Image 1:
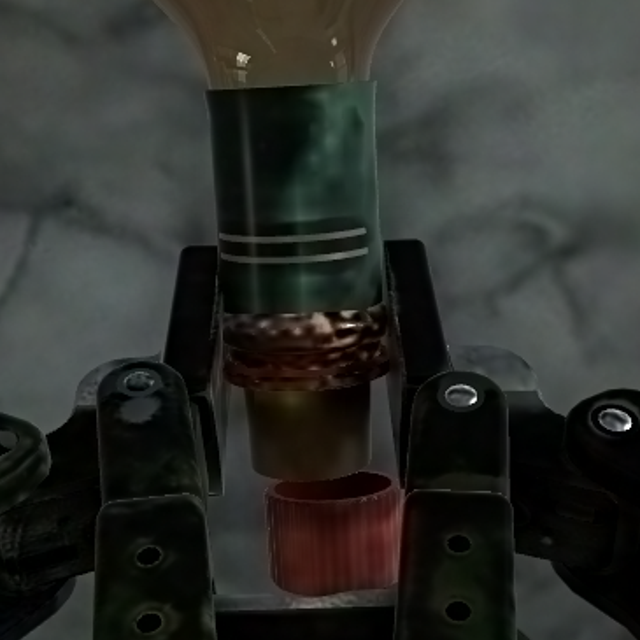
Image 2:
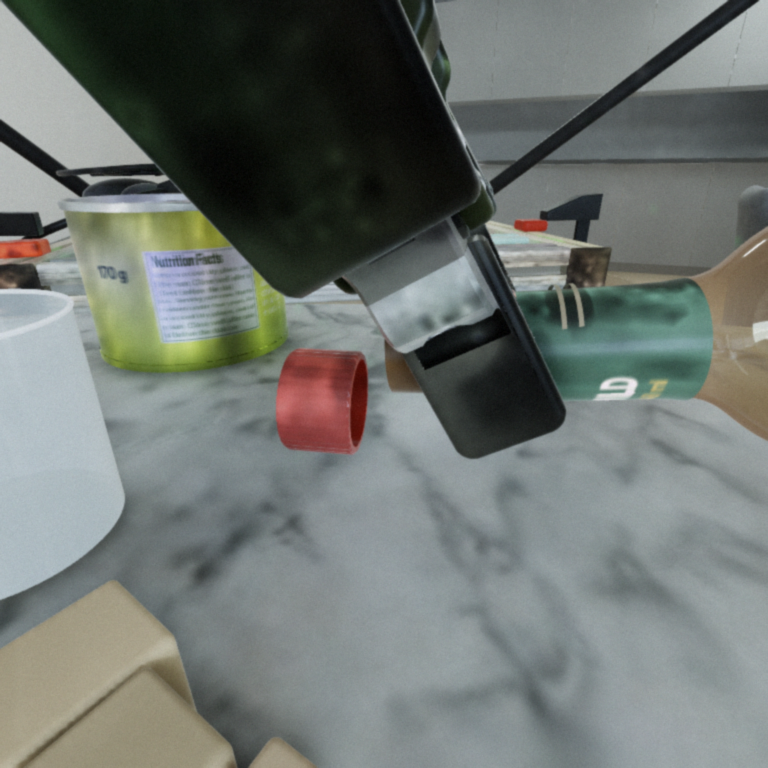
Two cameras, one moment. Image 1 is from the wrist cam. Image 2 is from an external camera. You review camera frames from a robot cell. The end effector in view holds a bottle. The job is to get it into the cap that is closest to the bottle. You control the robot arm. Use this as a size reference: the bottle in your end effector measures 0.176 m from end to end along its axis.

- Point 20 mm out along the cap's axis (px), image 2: (446, 408)
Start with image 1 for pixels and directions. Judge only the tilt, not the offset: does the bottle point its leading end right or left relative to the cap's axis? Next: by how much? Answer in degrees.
0°
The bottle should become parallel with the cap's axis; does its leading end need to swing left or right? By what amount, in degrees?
0°
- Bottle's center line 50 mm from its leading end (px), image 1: (293, 145)
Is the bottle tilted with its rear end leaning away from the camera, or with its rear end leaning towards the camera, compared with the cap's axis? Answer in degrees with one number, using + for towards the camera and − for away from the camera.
+6
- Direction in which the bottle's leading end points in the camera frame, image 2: [-0.98, 0.03, 0.18]
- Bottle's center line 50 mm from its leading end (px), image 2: (633, 340)
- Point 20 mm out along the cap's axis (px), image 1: (326, 369)
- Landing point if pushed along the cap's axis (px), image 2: (360, 348)
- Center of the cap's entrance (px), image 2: (359, 403)
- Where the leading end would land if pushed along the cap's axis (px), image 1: (313, 505)
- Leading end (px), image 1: (311, 462)
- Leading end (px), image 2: (391, 350)
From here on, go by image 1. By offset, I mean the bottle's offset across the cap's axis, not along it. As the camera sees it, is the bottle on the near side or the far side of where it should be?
the near side
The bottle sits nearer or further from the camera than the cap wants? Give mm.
Nearer, 12 mm.
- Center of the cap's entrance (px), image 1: (332, 485)
